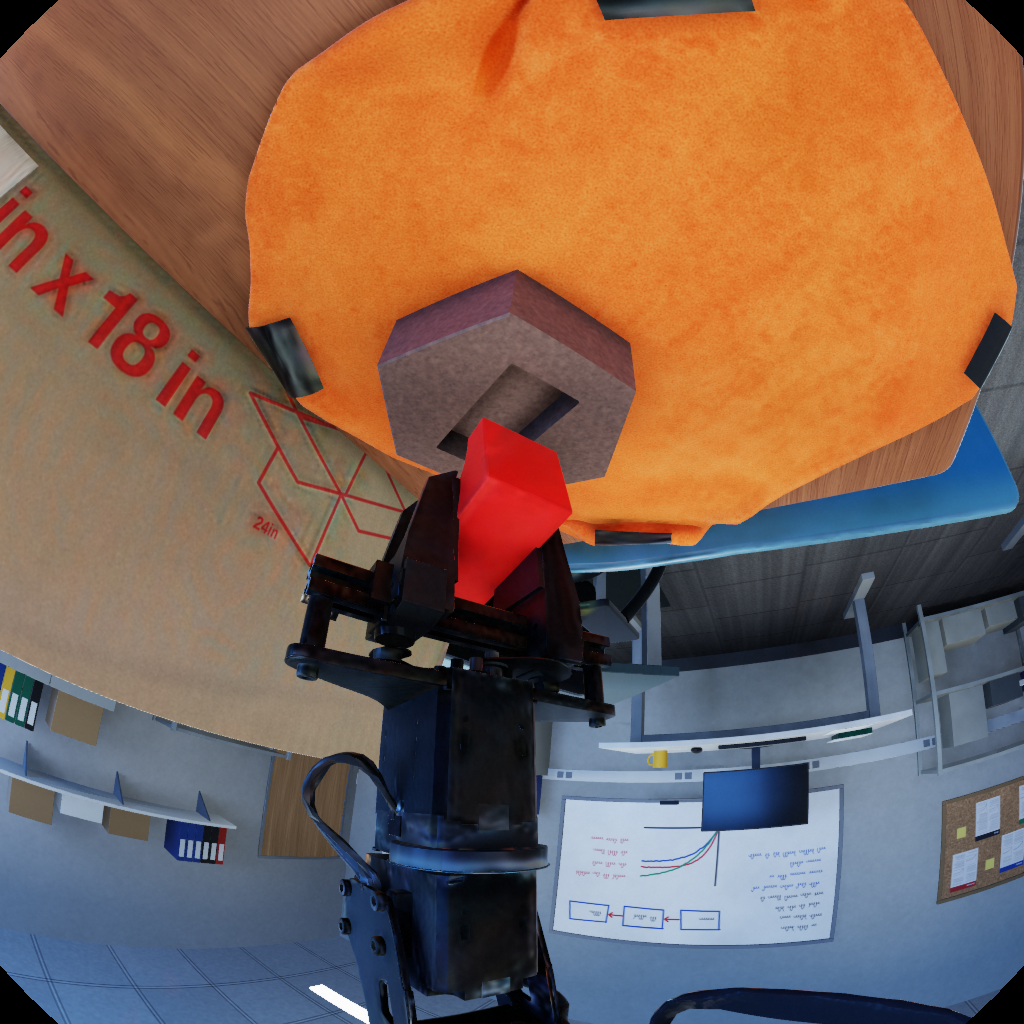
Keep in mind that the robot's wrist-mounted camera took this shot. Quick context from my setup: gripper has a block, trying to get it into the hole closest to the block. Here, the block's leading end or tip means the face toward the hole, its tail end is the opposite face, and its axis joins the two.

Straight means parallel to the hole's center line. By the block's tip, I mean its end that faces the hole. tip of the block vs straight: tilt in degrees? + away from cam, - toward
+16°

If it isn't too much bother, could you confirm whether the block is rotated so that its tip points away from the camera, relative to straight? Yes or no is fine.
Yes

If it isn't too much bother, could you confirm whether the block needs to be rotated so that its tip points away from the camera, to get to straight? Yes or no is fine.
No

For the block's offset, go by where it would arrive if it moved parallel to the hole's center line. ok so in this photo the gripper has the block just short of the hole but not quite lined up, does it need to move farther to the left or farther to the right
farther to the right

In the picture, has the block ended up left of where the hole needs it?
Yes

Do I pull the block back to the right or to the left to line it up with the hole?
right

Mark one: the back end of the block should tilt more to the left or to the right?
left

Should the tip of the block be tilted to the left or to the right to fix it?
The tip should be tilted to the right.

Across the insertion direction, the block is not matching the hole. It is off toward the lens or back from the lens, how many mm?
Back from the lens, 2 mm.
